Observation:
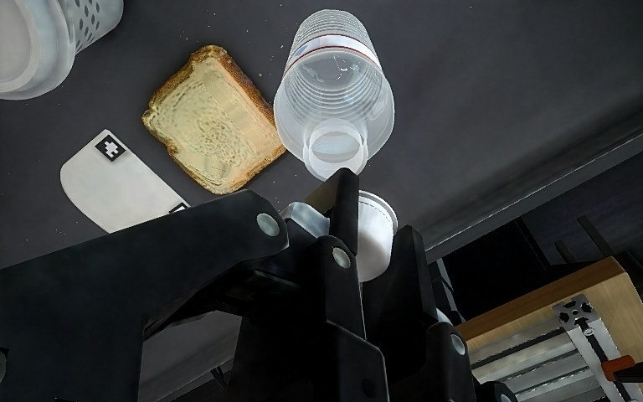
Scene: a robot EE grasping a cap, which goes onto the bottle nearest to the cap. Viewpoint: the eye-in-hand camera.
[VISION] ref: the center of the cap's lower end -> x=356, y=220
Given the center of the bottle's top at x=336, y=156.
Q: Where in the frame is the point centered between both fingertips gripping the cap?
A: x=361, y=219
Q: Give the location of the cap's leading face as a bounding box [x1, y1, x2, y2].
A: [316, 188, 397, 249]
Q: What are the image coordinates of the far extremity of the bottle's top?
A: x=338, y=180
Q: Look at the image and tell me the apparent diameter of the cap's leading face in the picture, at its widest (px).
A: 82 px
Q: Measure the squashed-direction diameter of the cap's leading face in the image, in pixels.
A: 59 px
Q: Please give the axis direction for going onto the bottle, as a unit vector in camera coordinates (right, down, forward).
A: [0.00, -0.54, 0.84]
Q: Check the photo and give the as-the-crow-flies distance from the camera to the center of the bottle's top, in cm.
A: 17.1 cm
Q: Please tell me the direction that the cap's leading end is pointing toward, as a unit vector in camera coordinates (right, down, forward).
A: [0.21, -0.63, 0.74]
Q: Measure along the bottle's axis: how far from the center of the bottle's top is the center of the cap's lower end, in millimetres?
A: 38.2 mm
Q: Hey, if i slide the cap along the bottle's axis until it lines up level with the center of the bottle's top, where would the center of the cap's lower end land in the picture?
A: x=350, y=166
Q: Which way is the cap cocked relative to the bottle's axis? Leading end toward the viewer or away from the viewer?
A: toward
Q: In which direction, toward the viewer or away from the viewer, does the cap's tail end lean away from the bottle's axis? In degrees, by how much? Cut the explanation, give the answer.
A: away, 6 degrees
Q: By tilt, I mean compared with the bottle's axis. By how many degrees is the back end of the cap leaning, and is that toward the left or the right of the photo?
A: 13°, toward the left.
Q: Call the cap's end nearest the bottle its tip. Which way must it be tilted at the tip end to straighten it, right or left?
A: left
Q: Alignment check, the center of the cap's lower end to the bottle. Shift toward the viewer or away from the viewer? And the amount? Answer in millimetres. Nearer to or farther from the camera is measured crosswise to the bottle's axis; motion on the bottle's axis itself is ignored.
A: toward, 5.0 mm
